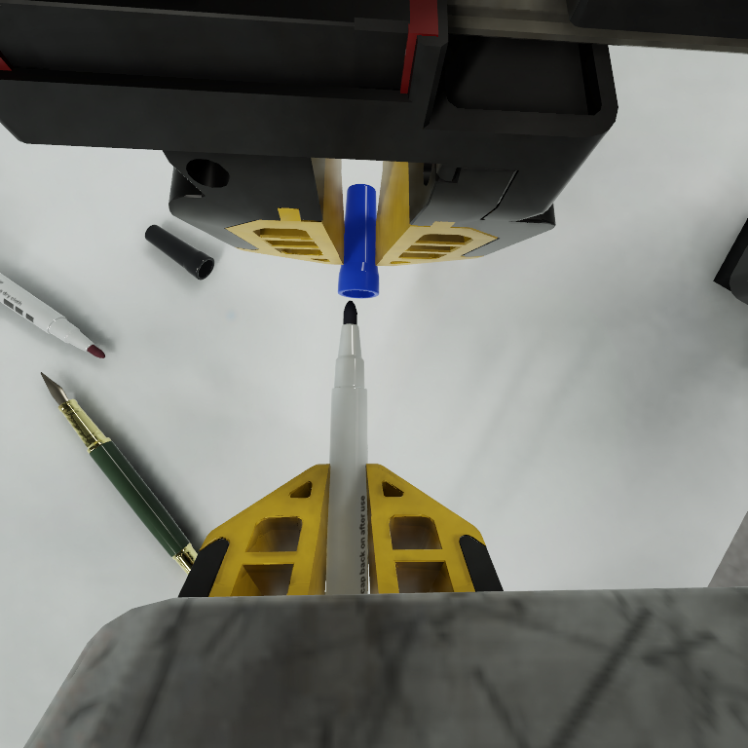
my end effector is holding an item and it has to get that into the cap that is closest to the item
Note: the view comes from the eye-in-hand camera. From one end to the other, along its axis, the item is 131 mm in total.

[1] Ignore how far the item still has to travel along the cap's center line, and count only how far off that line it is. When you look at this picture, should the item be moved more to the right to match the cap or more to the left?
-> right

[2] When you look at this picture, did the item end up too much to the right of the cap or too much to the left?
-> left

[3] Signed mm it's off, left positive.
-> 2.5 mm

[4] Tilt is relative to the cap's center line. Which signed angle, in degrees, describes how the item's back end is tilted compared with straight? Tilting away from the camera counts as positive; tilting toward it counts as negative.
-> -9°

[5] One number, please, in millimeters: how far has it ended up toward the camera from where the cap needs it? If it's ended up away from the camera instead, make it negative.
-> +2.3 mm
